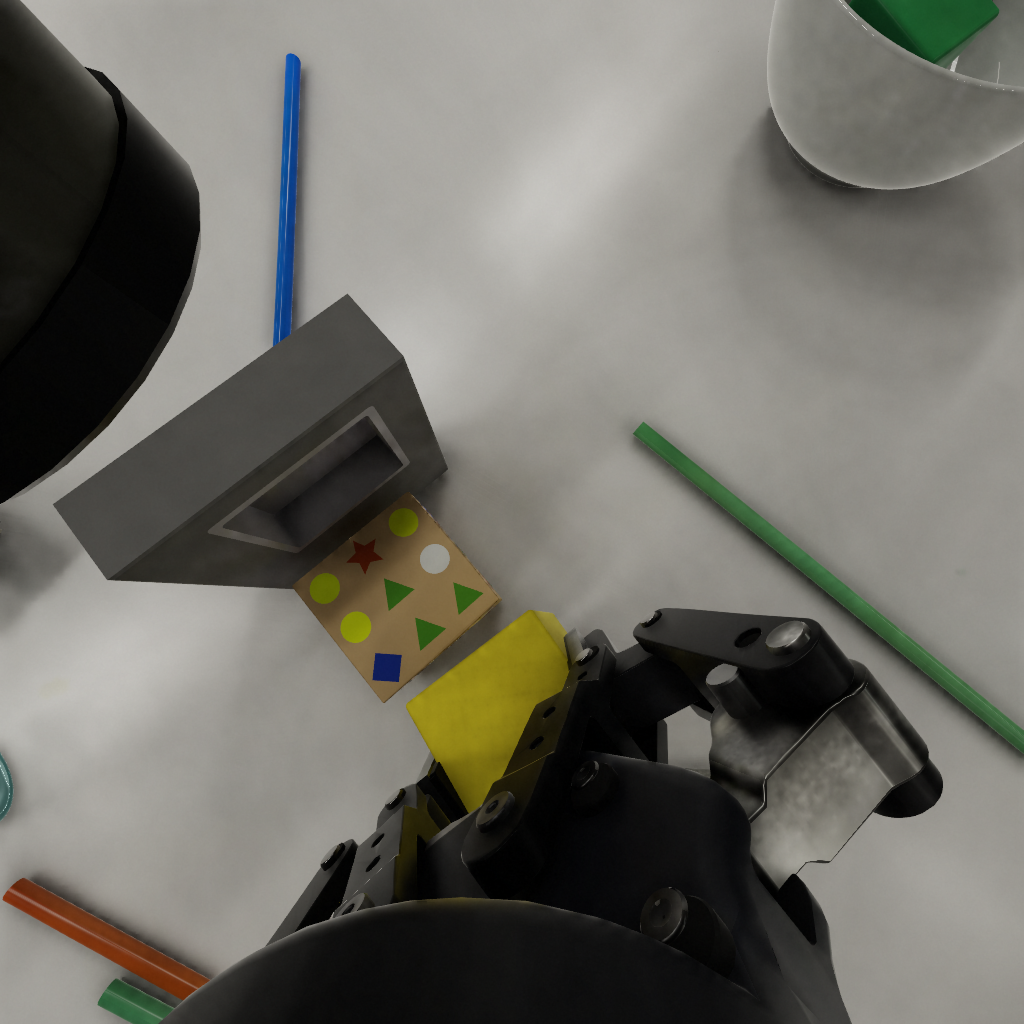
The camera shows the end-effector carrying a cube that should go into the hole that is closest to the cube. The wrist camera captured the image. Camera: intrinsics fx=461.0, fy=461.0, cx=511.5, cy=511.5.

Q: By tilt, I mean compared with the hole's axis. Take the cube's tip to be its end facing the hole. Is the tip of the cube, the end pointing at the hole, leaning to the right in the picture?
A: Yes
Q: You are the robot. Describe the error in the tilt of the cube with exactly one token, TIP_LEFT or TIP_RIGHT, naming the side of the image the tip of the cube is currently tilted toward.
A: TIP_RIGHT
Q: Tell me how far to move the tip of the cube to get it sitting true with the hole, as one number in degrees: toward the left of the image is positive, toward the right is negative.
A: 7°
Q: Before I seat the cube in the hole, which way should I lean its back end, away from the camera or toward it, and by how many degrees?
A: Away from the camera, by 10 degrees.
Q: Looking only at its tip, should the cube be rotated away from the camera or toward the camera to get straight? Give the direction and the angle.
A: Toward the camera, 10°
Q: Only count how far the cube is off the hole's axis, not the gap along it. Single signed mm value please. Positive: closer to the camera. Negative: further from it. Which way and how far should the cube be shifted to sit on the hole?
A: 17.4
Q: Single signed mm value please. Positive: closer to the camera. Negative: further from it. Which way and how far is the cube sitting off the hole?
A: -17.4
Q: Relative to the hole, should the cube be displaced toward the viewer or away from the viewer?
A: Toward the viewer
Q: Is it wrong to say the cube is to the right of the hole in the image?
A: No
